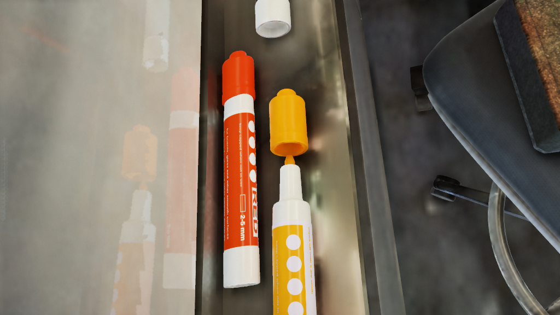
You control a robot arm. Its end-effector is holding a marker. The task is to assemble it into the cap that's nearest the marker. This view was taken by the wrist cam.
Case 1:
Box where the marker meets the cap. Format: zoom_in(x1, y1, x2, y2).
zoom_in(220, 120, 330, 230)
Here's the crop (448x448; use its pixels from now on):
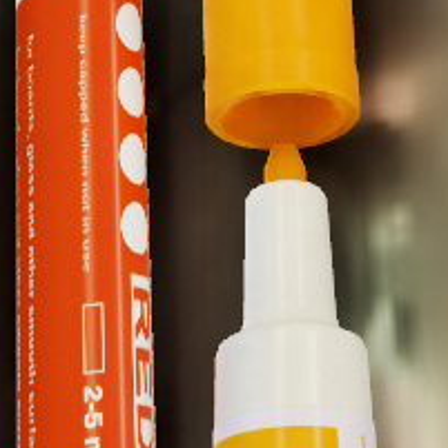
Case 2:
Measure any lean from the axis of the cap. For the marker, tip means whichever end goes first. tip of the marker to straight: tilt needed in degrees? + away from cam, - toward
-3.2°
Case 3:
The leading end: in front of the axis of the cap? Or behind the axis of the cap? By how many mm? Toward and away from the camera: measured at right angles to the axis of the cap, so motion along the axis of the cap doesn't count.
3.4 mm behind
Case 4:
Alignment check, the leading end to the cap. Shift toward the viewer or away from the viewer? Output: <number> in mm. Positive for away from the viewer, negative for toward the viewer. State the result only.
-3.4
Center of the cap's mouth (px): (283,120)
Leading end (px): (284,145)
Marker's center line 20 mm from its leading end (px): (290,305)
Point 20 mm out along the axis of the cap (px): (291,284)
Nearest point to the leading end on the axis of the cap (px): (284,134)
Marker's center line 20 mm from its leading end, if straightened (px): (292,308)
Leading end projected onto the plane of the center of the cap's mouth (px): (283,131)
